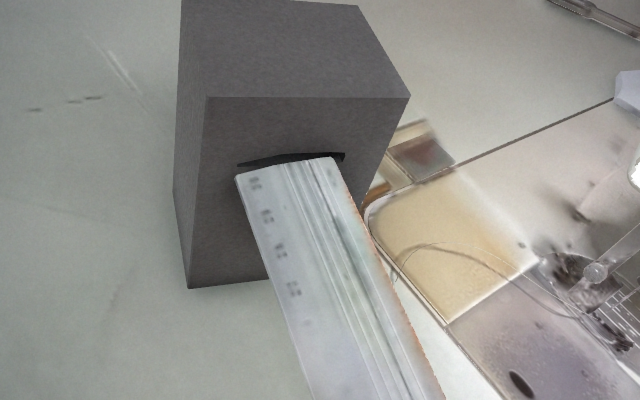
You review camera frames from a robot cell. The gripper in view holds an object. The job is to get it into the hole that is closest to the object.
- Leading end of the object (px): (285, 165)
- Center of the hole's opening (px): (293, 159)
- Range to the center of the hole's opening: 14.7 cm
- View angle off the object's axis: 59°
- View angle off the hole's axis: 49°
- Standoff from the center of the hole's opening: 3.5 mm
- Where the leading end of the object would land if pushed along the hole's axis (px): (282, 155)
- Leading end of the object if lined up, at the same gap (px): (296, 168)

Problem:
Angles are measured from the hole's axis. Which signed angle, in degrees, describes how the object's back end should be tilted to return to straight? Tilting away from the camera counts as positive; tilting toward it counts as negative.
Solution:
-10°

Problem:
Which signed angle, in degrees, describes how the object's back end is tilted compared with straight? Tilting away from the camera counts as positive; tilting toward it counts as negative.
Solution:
+10°

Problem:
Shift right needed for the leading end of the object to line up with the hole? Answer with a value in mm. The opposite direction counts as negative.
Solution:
2.6

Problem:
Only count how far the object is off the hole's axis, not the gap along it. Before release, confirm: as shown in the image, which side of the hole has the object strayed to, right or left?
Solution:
Left

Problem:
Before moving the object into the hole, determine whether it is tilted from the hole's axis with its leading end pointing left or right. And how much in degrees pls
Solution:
Left, 3°

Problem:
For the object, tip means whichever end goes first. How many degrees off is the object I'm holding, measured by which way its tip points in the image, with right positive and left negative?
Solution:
-3°
